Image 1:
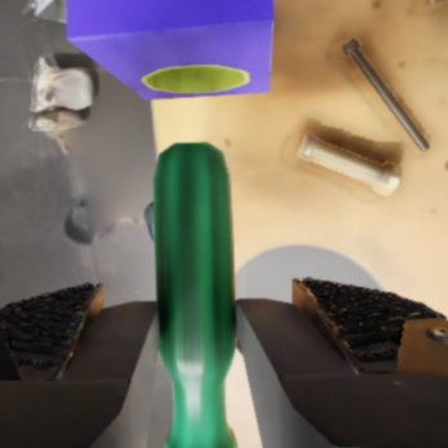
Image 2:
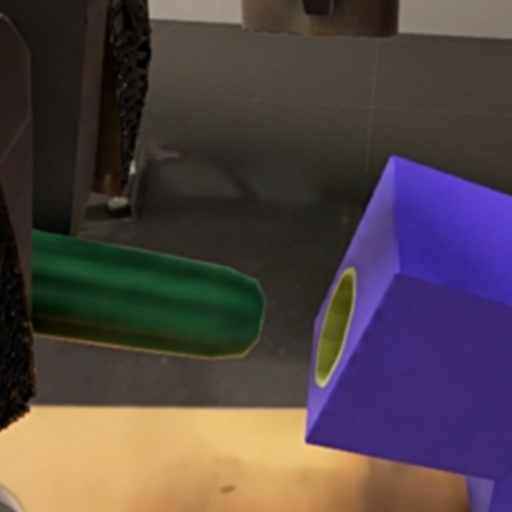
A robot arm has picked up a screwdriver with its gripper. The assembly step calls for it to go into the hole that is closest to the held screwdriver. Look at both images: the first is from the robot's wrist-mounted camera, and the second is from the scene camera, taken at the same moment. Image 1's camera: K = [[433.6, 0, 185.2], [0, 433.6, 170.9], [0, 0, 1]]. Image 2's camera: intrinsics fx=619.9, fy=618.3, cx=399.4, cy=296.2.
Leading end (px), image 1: (191, 142)
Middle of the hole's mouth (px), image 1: (196, 81)
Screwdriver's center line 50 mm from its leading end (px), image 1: (196, 307)
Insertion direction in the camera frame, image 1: [-0.02, -1.00, 0.05]
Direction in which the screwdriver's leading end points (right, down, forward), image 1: [-0.03, -1.00, -0.08]
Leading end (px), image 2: (262, 320)
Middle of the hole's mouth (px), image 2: (334, 326)
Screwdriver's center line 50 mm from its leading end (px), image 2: (42, 283)
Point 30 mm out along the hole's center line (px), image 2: (209, 294)
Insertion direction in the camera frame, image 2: [0.92, 0.26, 0.29]
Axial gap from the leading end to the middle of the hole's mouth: 16 mm
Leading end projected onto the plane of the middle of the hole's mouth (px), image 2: (326, 336)
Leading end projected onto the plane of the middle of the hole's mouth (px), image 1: (189, 87)
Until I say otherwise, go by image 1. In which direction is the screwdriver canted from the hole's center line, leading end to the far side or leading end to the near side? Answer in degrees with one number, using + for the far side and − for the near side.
-8
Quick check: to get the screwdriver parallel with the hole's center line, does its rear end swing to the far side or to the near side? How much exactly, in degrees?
Near side, 8°
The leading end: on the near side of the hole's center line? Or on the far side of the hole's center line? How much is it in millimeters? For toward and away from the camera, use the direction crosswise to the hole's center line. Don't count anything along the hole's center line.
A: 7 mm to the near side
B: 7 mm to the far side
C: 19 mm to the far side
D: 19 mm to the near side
B
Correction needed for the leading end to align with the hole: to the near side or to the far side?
Near side
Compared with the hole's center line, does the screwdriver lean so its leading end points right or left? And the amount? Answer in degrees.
0°
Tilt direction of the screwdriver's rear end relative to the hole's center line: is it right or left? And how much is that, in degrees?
0°
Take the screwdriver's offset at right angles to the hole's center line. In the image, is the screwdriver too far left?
Yes
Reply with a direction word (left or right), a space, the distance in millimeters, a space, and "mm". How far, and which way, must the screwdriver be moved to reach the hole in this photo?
right 2 mm
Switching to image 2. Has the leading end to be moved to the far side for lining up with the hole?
No
